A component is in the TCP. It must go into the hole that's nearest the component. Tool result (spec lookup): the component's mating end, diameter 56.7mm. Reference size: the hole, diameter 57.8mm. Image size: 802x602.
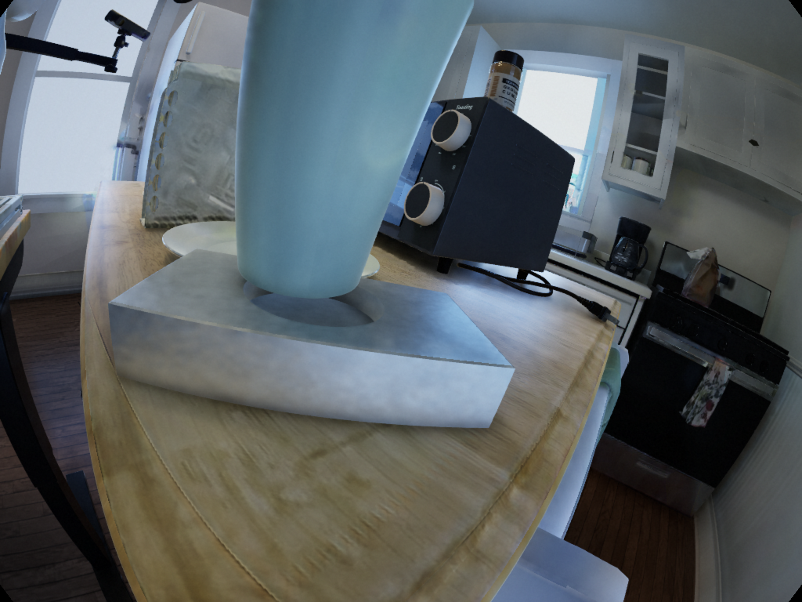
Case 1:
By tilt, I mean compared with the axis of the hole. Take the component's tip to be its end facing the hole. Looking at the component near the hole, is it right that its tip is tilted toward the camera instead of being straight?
No

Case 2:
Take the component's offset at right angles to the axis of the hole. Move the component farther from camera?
No

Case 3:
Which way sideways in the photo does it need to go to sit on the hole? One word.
right

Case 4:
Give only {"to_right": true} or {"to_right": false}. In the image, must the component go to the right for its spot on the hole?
{"to_right": true}
